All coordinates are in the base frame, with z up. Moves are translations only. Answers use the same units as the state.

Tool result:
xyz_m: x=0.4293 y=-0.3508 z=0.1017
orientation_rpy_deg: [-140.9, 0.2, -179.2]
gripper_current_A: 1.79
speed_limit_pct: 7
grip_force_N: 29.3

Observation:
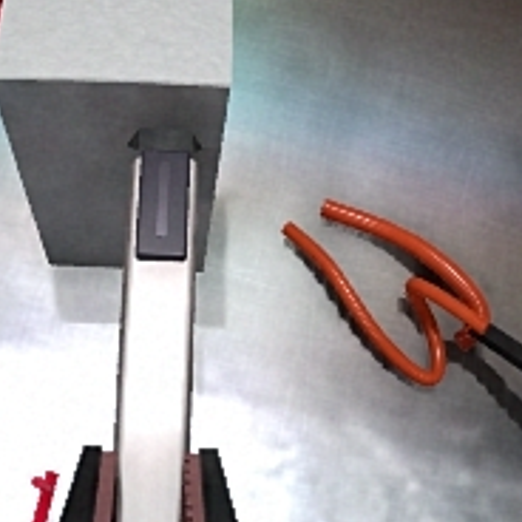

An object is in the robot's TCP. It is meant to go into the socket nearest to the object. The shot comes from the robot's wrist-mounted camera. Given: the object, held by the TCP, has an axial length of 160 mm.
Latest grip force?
29.3 N
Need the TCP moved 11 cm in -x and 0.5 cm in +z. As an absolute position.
x=0.3193 y=-0.3508 z=0.1067
